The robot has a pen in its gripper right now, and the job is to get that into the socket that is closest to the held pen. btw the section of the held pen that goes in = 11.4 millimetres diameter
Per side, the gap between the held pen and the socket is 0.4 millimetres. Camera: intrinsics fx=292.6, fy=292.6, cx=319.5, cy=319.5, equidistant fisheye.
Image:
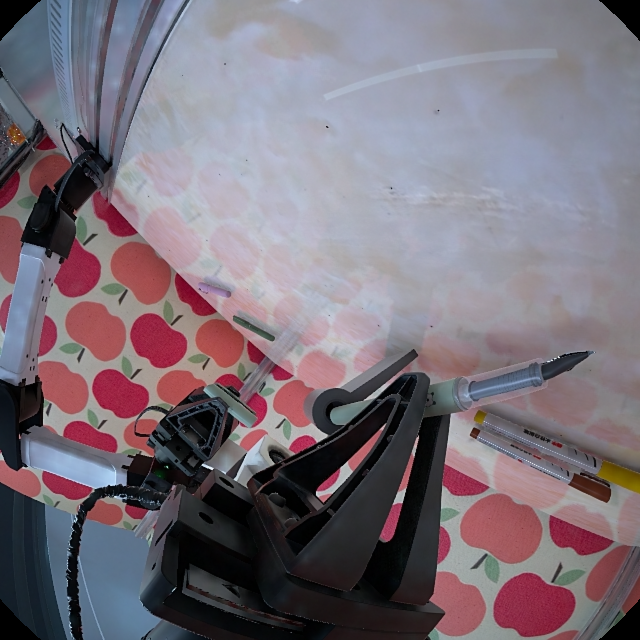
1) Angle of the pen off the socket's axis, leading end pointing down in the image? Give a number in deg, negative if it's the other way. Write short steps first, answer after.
Leading end at [336, 416]
50 mm back along its center line: [402, 406]
If it were straight, that would be at [363, 427]
The difference has a component of 17.7 px up in the image
At about 2.51 px/mm, that's 17.7 / 2.51 = 7.1 mm
Its tail end leans asin(7.1 / 50) = 8° that way, so its leading end points down in the image
=> 8

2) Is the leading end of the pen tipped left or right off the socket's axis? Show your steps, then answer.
Leading end at [336, 416]
50 mm back along its center line: [402, 406]
If it were straight, that would be at [363, 427]
The difference has a component of 42.2 px right
At about 2.39 px/mm, that's 42.2 / 2.39 = 17.7 mm
Its tail end leans asin(17.7 / 50) = 21° that way, so its leading end points left
=> left

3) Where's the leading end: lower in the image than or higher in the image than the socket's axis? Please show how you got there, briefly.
Leading end at [336, 416], socket at [336, 412]
Gap along the axis ≈ 2.7 mm
Pushed straight in, it lands at [335, 415]
Its miss has a component of 3.6 px down in the image
Scale that way ≈ 1.78 px/mm
Offset = 3.6 / 1.78 = 2.0 mm
=> lower
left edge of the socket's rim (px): [325, 412]
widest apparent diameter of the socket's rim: 22 px
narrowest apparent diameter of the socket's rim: 22 px
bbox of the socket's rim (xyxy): [325, 401, 347, 423]
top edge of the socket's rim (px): [336, 401]
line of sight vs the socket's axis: 12°
